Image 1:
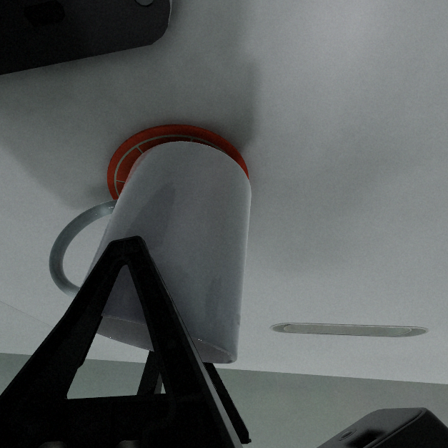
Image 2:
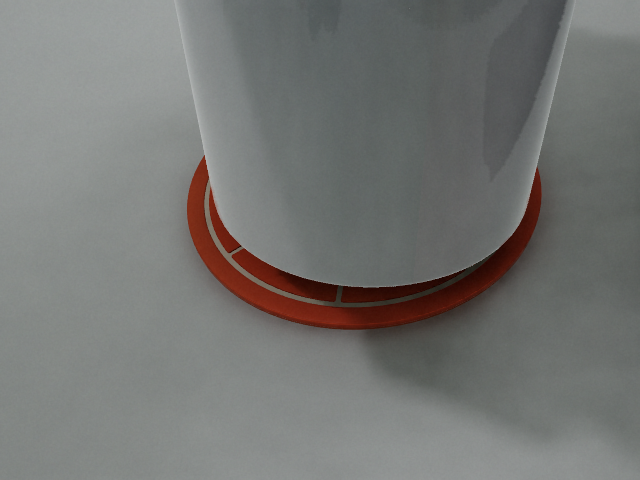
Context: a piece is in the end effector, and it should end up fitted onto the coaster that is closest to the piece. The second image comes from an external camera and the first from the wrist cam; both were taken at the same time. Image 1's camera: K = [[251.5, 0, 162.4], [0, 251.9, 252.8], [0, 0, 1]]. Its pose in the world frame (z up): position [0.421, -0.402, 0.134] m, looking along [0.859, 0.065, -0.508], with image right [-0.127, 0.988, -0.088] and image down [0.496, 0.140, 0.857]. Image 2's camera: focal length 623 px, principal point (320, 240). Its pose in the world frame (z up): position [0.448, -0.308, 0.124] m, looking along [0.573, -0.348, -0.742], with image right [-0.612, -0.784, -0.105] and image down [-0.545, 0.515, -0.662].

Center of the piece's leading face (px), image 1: (188, 191)
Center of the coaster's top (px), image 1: (176, 192)
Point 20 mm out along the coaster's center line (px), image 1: (174, 213)
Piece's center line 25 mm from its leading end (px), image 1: (180, 222)
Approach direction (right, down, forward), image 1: [0.09, -0.86, 0.51]
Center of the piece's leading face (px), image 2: (368, 185)
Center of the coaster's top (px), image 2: (358, 177)
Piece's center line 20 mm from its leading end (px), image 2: (369, 115)
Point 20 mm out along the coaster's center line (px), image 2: (354, 121)
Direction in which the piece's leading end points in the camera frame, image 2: [0.04, 0.76, 0.64]
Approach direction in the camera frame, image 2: [0.11, 0.66, 0.74]
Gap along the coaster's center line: 10 mm
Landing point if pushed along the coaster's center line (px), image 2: (369, 212)
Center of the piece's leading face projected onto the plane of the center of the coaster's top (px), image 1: (189, 180)
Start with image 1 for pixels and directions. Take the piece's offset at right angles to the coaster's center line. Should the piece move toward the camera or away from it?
away
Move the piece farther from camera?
Yes
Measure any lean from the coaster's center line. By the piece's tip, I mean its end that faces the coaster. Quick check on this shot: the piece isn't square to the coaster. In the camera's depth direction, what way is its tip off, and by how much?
Toward the camera, 3°
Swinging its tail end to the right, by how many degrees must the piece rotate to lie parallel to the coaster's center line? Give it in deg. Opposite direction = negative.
9
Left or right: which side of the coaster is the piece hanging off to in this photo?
right
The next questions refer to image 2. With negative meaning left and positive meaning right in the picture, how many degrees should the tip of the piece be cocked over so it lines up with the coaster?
4°
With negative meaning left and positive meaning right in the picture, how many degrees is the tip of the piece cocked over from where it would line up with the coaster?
-4°
